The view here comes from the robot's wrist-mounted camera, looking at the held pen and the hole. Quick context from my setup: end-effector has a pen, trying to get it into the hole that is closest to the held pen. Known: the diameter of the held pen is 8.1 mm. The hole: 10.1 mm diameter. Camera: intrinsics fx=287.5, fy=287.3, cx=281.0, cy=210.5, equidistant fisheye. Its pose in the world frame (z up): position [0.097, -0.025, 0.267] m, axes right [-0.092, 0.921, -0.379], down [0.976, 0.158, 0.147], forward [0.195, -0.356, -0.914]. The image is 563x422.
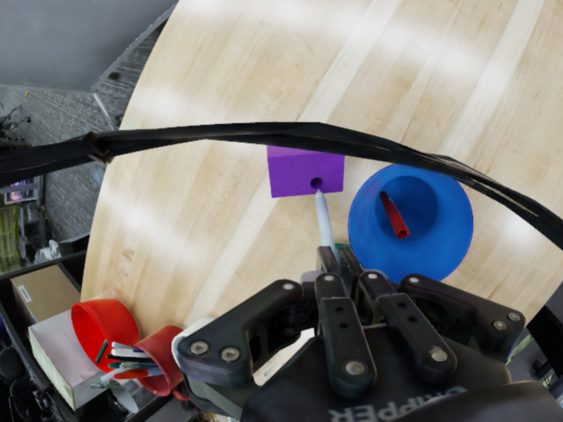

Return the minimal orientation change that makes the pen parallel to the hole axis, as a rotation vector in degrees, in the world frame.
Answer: [-2, -5, 3]

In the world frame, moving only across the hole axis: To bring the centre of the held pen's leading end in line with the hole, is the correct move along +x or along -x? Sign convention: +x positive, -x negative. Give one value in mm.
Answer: -4

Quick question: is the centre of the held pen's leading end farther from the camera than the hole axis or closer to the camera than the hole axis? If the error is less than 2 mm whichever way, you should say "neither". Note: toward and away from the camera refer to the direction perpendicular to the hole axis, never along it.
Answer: Farther

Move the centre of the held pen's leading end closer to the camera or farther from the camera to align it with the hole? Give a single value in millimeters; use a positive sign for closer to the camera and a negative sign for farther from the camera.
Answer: 5

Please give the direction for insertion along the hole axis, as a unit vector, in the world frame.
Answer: [-0.41, -0.43, -0.80]

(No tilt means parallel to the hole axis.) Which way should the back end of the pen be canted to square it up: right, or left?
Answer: It should be canted right.

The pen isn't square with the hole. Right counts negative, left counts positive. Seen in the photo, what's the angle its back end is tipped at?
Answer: 4°

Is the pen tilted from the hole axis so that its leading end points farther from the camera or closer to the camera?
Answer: Closer

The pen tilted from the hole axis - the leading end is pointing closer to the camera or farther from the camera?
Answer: Closer

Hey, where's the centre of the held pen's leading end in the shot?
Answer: (318, 189)

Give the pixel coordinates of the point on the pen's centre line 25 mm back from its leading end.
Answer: (322, 210)

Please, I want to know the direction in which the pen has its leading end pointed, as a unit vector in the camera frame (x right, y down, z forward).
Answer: [-0.01, -0.67, 0.74]

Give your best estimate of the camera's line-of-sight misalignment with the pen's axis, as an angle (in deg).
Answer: 38

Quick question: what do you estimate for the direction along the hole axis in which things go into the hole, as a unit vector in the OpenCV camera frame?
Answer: [-0.06, -0.59, 0.81]

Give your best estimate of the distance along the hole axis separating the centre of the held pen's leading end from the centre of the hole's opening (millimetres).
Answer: 1

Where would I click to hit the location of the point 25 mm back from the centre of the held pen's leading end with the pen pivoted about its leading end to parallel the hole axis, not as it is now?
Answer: (324, 208)

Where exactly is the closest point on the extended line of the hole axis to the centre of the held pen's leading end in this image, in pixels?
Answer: (316, 184)

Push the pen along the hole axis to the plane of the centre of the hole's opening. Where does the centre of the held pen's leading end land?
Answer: (318, 188)
